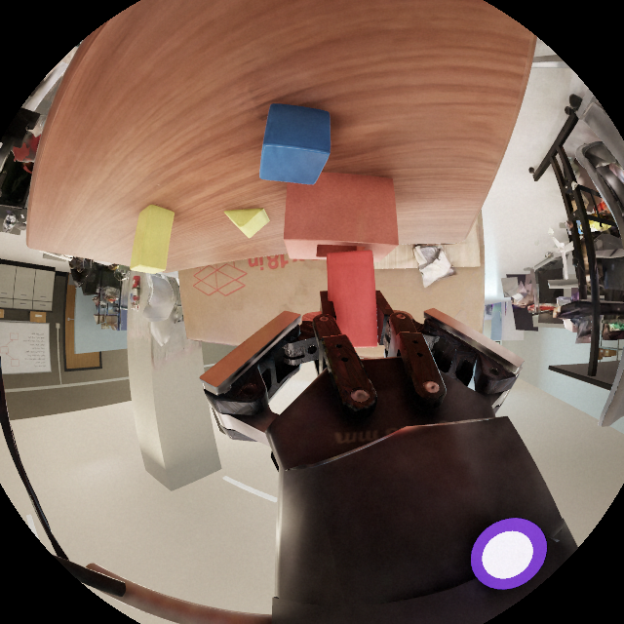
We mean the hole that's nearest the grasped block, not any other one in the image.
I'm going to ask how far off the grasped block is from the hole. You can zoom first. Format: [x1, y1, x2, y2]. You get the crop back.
[260, 210, 430, 380]
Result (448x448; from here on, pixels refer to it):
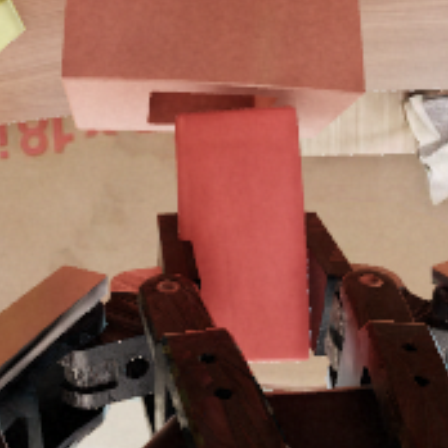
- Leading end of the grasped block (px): (238, 123)
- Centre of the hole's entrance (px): (207, 111)
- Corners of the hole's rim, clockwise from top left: (150, 90), (278, 97), (254, 128), (146, 124)
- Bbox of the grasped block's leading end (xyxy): [173, 103, 296, 140]
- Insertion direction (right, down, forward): [0.03, -1.00, 0.04]
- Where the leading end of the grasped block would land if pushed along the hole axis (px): (238, 101)
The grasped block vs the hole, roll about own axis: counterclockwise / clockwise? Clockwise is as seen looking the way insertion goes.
Counterclockwise
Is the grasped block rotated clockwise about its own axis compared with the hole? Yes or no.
No
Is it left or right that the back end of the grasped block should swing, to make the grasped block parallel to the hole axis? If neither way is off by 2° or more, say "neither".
Left
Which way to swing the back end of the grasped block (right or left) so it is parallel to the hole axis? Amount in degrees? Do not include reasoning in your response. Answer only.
3° left
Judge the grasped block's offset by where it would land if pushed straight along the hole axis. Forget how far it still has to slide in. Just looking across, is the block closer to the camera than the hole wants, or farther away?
closer
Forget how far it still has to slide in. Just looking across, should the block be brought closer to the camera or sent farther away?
farther away
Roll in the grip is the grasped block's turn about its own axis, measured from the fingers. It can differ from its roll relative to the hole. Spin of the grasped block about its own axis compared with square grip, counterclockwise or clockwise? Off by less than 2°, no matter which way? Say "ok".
Counterclockwise
